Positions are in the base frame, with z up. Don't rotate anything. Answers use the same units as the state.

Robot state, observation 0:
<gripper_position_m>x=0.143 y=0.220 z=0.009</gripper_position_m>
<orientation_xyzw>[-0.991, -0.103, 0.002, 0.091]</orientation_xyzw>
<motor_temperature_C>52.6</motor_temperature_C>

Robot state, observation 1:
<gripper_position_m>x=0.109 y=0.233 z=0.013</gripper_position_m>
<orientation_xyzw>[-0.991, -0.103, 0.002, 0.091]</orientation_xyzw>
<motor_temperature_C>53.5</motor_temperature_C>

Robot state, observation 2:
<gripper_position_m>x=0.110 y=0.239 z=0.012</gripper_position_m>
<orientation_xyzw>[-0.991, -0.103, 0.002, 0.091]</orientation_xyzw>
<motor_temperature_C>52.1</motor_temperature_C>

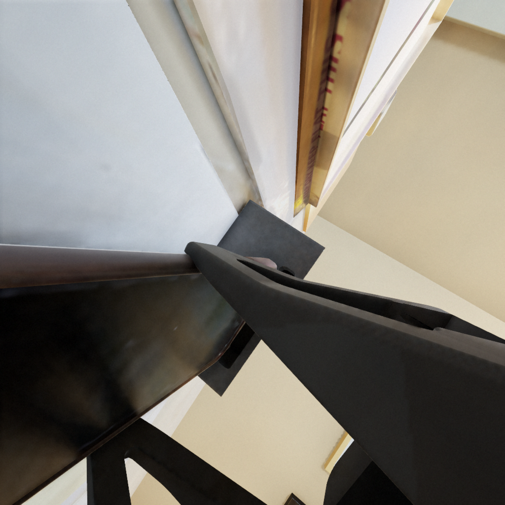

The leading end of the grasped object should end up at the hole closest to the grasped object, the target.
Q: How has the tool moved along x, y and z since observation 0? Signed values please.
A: x=-0.033 y=0.019 z=0.003

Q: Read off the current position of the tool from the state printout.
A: x=0.110 y=0.239 z=0.012
